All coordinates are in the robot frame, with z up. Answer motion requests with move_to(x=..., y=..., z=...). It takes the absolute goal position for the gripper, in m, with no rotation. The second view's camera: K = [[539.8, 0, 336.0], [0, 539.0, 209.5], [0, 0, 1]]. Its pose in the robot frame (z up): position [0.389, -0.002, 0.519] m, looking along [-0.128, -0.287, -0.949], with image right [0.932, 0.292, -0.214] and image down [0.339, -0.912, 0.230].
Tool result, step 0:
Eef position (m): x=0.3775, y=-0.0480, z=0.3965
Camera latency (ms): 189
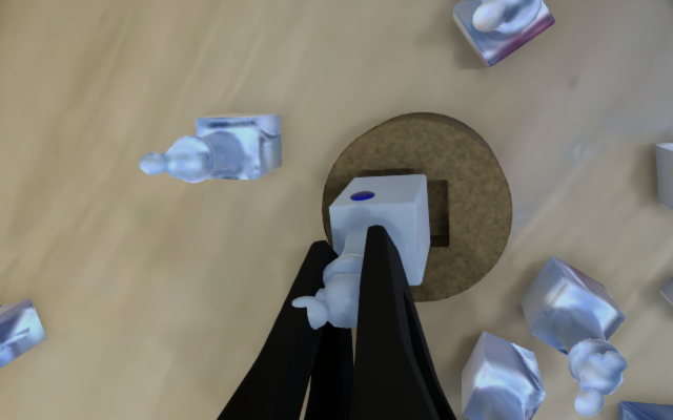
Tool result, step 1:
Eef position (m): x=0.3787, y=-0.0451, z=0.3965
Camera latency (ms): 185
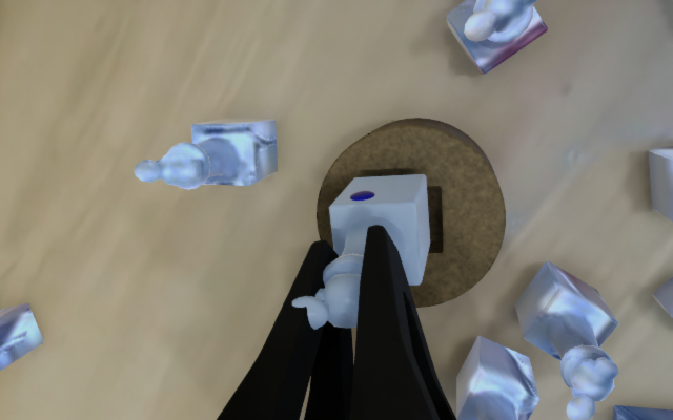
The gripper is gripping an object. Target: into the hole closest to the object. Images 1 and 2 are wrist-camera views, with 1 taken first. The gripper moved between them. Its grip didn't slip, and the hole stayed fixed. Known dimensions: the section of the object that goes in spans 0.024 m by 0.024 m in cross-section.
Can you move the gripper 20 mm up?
move_to(x=0.3787, y=-0.0451, z=0.4165)

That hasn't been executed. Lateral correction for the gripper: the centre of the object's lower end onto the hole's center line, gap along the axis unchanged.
move_to(x=0.3846, y=-0.0508, z=0.3965)

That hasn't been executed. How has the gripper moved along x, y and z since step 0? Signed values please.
x=0.0012, y=0.0029, z=0.0000
